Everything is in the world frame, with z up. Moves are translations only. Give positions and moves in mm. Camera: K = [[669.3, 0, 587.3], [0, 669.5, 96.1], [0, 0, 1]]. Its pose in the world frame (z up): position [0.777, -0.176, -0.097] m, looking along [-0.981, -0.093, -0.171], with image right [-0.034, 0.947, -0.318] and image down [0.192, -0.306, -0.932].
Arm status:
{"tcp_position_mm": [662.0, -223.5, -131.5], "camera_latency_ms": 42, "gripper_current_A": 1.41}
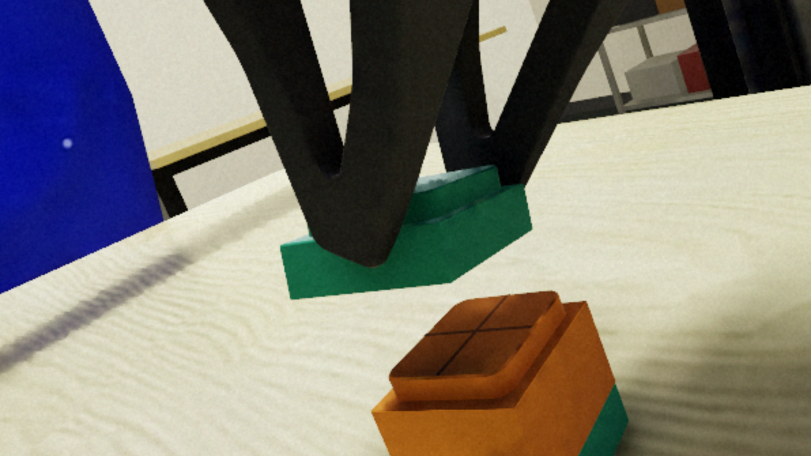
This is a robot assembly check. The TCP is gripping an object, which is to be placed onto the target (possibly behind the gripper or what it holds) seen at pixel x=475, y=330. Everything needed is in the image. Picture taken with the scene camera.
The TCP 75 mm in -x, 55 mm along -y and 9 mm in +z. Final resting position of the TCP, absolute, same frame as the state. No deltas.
[587.0, -278.5, -122.5]

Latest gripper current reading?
1.41 A

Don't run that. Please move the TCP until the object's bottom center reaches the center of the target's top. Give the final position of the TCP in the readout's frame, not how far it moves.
[658.8, -220.0, -149.0]
